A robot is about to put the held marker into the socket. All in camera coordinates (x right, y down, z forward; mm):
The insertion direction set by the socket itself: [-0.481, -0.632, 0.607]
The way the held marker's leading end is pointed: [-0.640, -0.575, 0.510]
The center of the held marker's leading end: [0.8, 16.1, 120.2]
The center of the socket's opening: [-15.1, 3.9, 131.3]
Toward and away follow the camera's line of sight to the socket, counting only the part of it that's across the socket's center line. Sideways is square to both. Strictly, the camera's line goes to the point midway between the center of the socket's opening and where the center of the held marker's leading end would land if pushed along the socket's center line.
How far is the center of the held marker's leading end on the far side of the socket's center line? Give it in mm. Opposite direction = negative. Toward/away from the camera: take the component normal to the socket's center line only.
2.3
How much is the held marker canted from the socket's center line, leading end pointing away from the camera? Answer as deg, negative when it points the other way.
-5
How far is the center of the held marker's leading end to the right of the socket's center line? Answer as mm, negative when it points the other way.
5.6
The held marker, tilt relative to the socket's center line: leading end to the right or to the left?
left
